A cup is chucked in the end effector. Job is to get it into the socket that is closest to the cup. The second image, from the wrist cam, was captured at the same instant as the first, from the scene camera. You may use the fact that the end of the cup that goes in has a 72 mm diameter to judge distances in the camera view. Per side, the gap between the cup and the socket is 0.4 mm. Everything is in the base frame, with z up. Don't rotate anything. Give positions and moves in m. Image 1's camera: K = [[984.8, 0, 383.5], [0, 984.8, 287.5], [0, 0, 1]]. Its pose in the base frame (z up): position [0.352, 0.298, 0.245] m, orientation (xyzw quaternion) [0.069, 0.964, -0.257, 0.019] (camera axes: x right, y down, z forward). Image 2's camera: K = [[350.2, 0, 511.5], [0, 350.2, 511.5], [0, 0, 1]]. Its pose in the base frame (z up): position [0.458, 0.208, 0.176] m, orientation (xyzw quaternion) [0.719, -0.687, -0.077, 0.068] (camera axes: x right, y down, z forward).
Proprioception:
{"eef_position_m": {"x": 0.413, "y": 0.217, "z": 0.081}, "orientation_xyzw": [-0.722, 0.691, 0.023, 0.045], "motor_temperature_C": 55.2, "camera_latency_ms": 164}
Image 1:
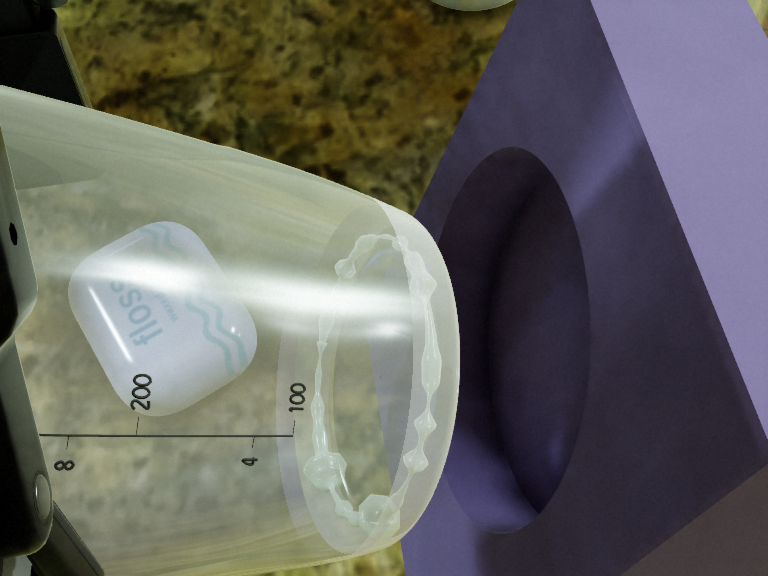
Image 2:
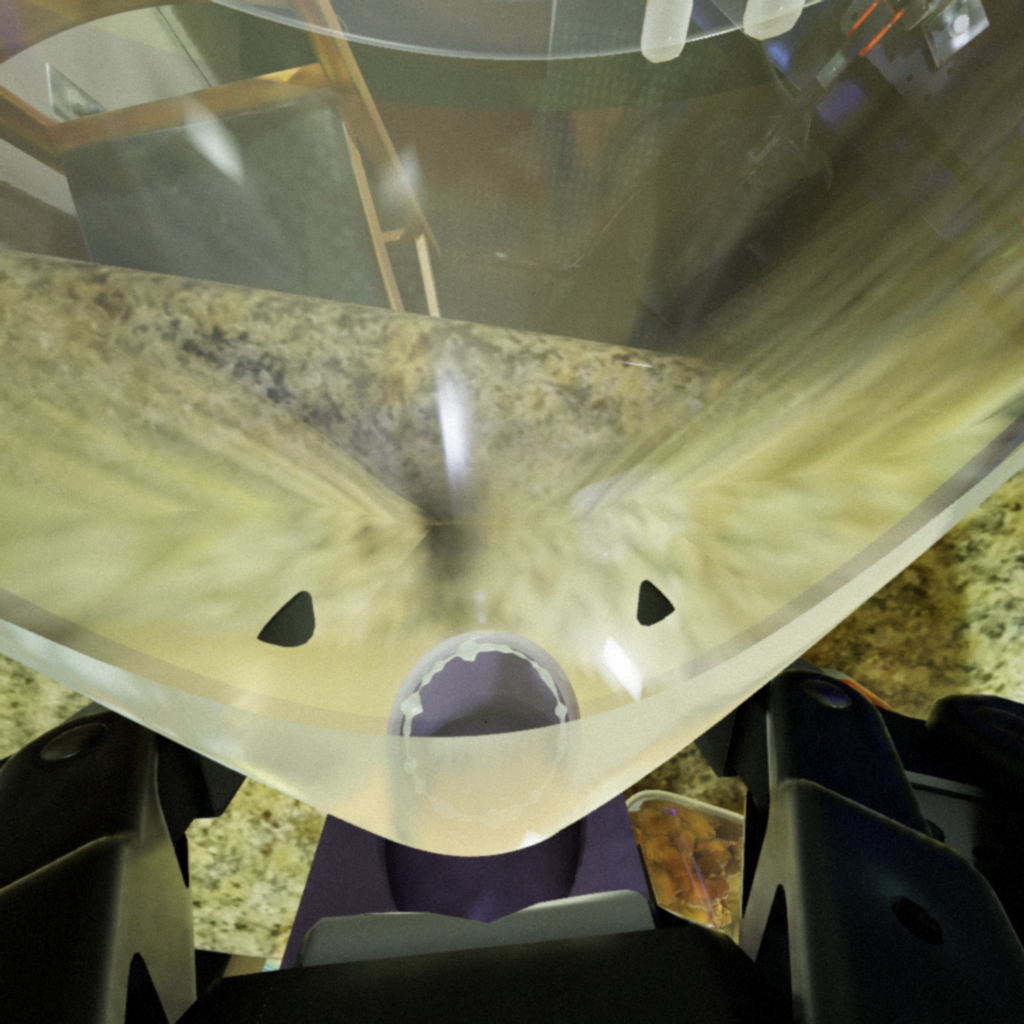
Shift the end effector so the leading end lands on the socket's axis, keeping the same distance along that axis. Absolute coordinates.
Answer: {"x": 0.407, "y": 0.216, "z": 0.096}
